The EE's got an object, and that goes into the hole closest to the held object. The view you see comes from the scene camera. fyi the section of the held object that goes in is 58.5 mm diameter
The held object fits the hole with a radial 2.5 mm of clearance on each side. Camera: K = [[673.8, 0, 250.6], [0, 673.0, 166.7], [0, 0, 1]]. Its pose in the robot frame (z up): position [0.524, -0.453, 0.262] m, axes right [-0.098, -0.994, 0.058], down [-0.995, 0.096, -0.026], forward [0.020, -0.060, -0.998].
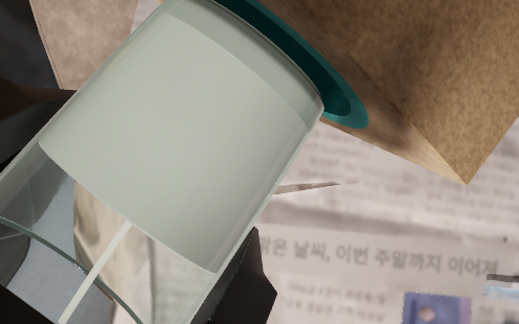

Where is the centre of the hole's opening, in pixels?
(257, 44)

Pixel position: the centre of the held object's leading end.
(251, 50)

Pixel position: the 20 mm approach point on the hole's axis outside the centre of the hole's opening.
(213, 101)

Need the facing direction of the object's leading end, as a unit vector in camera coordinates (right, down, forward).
[0.61, -0.79, 0.06]

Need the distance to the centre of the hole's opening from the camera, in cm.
19.0 cm

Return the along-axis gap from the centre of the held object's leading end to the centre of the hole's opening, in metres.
0.0018 m

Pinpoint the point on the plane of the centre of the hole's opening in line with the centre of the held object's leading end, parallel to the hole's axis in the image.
(255, 45)

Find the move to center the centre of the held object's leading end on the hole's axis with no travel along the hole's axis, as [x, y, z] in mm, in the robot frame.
[-0.5, -0.5, 2.7]

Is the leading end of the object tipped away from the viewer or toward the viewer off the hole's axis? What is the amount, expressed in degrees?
away, 0.4 degrees

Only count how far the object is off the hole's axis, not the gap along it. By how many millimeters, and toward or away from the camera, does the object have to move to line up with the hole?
2.8 mm toward the camera.

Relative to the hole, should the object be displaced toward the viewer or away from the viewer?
Toward the viewer

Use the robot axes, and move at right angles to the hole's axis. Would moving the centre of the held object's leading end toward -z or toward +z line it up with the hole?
+z

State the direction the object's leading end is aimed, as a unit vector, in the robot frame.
[0.73, -0.68, -0.01]

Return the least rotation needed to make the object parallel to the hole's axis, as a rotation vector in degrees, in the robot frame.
[0, 0, 0]
